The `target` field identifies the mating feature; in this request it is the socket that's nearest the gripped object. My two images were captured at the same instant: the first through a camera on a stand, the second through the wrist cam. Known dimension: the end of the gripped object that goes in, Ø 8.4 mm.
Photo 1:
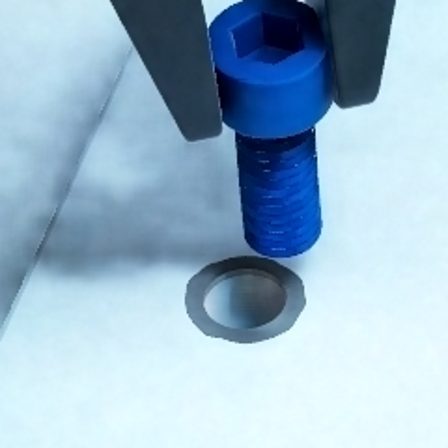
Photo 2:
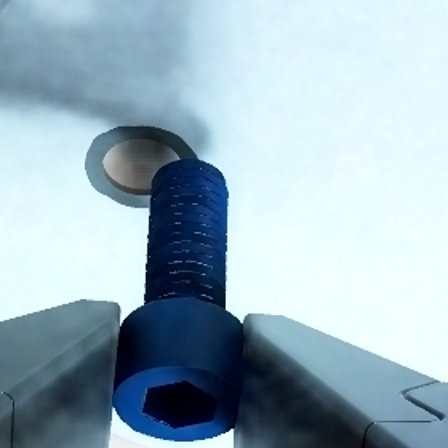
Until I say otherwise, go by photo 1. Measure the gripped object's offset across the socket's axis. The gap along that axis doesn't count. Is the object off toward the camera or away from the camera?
away from the camera

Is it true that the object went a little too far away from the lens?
Yes

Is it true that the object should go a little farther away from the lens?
No

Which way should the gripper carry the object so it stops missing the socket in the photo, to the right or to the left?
It should carry it to the left.

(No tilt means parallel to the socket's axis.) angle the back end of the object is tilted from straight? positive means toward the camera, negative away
+3°

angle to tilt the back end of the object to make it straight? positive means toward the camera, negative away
-3°
